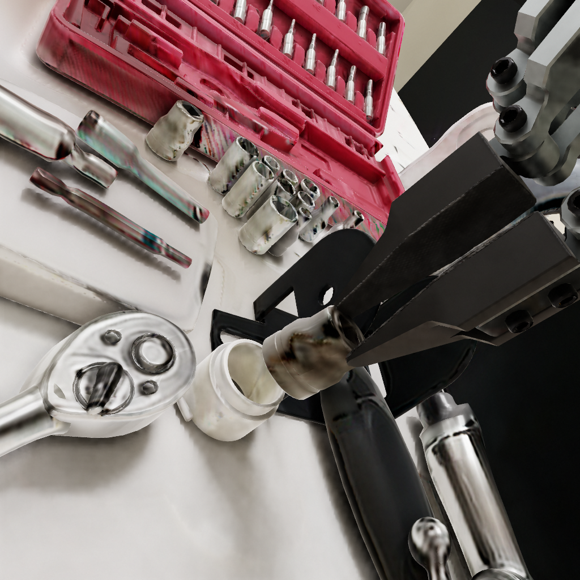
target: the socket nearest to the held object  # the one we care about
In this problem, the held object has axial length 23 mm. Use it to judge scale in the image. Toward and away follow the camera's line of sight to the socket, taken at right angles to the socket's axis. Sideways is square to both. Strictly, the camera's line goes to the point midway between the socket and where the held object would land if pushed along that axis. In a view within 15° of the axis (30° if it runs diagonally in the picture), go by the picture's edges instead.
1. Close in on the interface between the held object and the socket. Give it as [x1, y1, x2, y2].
[190, 300, 360, 470]
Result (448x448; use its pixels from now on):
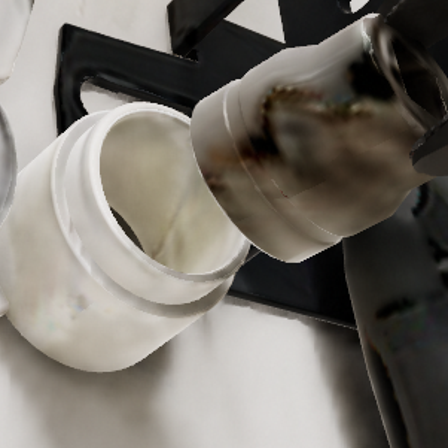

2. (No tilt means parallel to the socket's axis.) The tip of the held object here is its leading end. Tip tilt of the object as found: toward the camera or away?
As found, the tip is tilted 8.6° toward the camera.

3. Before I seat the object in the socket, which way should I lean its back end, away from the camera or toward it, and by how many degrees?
Toward the camera, by 8.6 degrees.

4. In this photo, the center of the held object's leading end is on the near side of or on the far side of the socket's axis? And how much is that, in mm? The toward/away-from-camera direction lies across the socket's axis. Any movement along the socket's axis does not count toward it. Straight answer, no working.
1.9 mm to the near side

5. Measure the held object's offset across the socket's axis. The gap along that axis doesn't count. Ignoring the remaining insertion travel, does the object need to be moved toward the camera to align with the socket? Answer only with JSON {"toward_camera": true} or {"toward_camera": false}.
{"toward_camera": false}

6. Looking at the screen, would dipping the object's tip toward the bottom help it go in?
Yes

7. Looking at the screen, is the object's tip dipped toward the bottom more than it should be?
No

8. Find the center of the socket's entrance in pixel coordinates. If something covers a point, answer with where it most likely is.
(175, 190)

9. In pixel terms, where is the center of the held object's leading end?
(249, 182)

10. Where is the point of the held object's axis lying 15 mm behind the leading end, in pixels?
(356, 116)

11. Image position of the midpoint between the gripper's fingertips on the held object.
(392, 112)

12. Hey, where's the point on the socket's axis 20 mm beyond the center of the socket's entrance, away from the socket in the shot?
(283, 96)

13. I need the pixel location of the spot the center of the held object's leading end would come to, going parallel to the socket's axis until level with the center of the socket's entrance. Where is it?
(193, 229)
